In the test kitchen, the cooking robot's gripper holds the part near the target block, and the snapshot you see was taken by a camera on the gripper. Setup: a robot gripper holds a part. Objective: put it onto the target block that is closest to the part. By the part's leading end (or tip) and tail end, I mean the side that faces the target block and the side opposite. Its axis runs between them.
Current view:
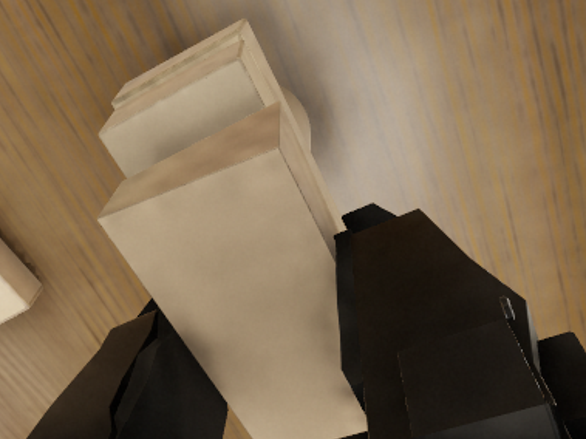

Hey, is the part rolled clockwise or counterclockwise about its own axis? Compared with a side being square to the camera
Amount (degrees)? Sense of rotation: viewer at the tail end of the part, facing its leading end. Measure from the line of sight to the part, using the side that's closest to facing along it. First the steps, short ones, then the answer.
Across its leading end, its midline runs from x=211, y=318 to x=355, y=263
Square to the camera, that would run from x=201, y=288 to x=360, y=296
So it's rolled about 28° counterclockwise
=> Counterclockwise, 28°

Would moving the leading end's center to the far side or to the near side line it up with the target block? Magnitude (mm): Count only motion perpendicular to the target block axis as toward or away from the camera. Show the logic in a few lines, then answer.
Leading end at x=280, y=292, target block at x=245, y=235
Gap along the axis ≈ 15.6 mm
Pushed straight on, it lands at x=282, y=249
Its miss has a component of 9.9 px to the far side
Scale that way ≈ 4.44 px/mm
Offset = 9.9 / 4.44 = 2.2 mm
=> Near side, 2.2 mm

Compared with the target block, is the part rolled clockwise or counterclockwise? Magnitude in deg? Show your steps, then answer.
Across its leading end, its midline runs from x=211, y=318 to x=355, y=263
Matched to the target block, that would run from x=211, y=319 to x=355, y=262
So it's rolled about 1° clockwise
=> Clockwise, 1°

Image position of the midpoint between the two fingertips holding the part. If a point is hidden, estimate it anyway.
x=276, y=300

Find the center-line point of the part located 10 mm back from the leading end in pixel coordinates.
x=278, y=325

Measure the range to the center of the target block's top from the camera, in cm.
11.8 cm

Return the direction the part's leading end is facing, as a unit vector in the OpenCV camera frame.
[0.11, -0.58, 0.81]

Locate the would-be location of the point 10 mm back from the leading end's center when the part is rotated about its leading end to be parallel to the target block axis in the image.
x=278, y=325
